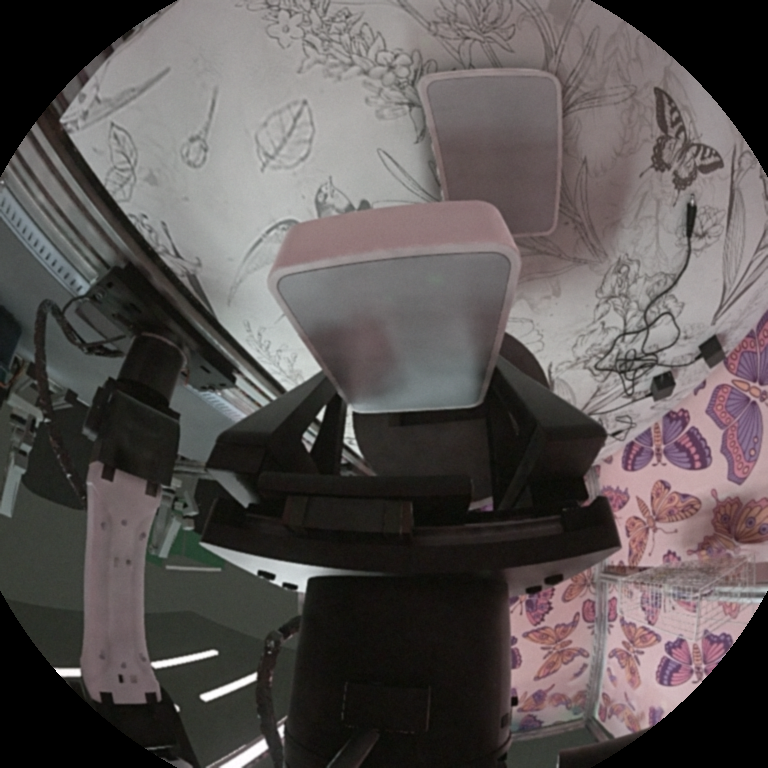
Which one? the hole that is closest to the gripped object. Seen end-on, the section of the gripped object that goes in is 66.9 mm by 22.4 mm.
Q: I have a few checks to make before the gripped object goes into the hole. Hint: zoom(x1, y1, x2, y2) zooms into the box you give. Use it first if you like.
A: zoom(260, 170, 590, 500)
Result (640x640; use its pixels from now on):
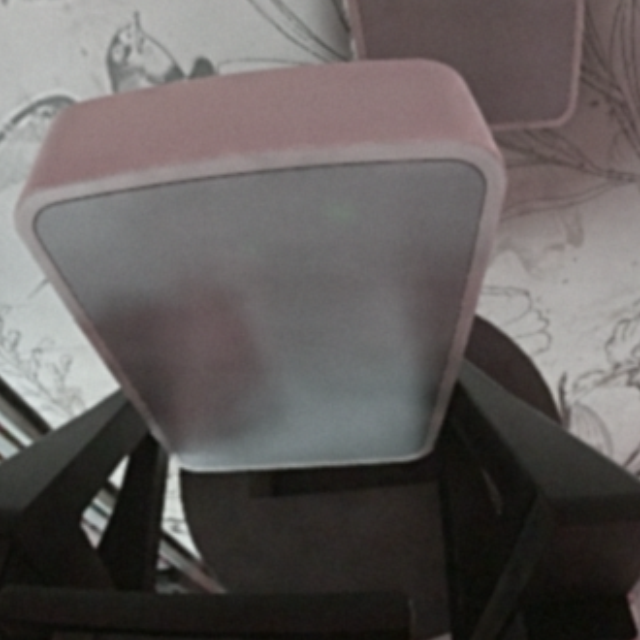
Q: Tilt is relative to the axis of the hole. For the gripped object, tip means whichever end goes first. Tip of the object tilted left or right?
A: Left
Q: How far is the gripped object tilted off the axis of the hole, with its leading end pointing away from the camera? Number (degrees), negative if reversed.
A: 3.9
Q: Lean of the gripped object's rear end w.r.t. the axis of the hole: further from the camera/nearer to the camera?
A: Nearer
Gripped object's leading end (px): (302, 430)
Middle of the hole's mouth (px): (368, 444)
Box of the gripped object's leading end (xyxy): [191, 387, 418, 472]
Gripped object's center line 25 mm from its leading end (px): (294, 384)
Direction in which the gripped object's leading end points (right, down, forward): [0.17, 0.44, 0.88]
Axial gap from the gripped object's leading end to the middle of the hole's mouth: 17.6 mm
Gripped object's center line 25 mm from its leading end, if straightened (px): (283, 381)
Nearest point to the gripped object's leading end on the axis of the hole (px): (363, 416)
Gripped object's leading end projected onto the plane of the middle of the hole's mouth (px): (313, 456)
